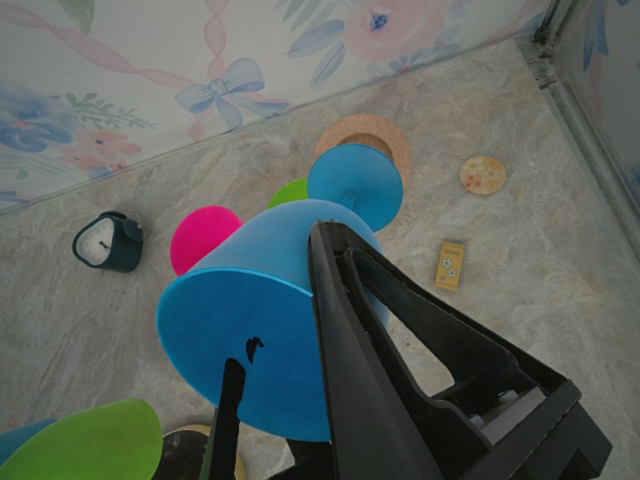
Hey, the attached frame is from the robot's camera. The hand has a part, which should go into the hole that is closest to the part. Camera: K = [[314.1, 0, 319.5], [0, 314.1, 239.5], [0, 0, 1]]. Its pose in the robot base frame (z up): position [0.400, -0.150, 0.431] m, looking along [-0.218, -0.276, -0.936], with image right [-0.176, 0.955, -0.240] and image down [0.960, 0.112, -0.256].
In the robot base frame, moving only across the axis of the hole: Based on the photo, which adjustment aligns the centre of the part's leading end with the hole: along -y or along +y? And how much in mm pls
+y, 6.1 mm
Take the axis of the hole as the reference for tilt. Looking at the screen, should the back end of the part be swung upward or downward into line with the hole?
upward
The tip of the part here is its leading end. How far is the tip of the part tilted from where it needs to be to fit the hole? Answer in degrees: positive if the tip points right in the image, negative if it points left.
+10°
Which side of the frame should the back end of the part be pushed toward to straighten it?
Right
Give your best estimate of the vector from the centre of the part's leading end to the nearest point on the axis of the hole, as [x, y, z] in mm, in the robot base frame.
[2.1, 6.1, -2.9]
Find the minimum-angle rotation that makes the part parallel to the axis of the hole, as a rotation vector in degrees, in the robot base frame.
[-7, -8, 7]
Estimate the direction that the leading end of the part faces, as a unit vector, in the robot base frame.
[-0.69, -0.01, -0.72]
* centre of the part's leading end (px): [353, 192]
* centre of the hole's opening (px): [361, 166]
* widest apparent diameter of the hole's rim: 66 px
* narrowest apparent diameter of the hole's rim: 64 px
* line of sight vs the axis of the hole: 9°
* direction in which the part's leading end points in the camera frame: [0.28, -0.48, 0.83]
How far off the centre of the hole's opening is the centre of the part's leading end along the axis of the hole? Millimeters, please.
Unclear when looking along the axis: roughly 140 to 181 mm. A side view would settle it.
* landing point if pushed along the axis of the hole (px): [356, 163]
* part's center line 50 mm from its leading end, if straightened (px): [351, 210]
